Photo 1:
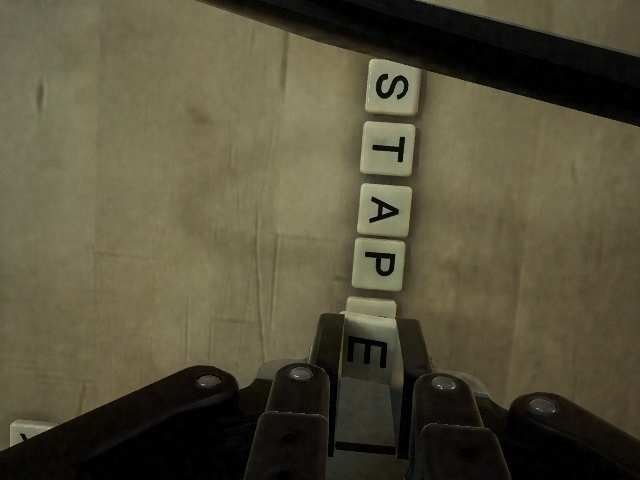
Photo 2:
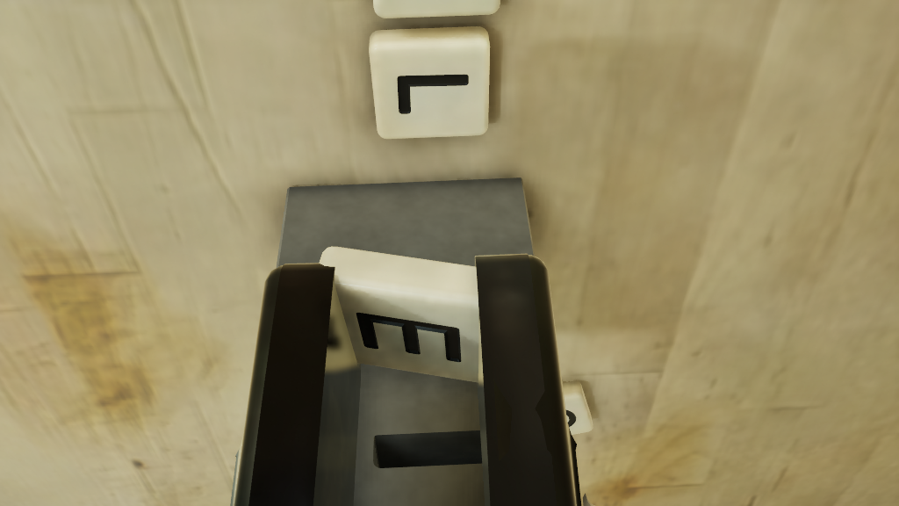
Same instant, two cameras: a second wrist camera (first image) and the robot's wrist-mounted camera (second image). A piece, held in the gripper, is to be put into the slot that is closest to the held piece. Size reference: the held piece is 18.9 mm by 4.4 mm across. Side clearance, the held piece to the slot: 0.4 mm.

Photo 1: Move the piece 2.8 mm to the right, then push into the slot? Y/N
No. Swing the piece's rear end 9° away from the viewer, pivoting on its leading end. Roll it 13° anticlockwise, as seen from its rear end. Then make that move, and guide it straight in.
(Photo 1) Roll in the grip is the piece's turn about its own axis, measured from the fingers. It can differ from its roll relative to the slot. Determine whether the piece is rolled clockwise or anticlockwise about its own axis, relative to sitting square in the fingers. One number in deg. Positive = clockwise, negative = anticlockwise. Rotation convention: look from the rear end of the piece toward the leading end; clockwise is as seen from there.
12
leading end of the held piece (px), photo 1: (365, 377)
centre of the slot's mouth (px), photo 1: (368, 448)
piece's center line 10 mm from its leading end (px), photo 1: (368, 346)
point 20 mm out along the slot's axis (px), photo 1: (374, 383)
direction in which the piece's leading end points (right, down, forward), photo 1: [-0.05, 0.96, 0.29]
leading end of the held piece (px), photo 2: (417, 358)
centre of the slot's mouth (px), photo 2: (443, 448)
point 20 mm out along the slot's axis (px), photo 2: (440, 364)
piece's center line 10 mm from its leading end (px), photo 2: (411, 317)
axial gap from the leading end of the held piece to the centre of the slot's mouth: 21.4 mm
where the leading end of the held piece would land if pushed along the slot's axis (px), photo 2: (424, 448)
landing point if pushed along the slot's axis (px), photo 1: (359, 447)
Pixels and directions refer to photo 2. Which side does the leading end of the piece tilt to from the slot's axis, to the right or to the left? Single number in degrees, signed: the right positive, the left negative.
1
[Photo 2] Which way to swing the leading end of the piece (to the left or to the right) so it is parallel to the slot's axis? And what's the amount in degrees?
1° left
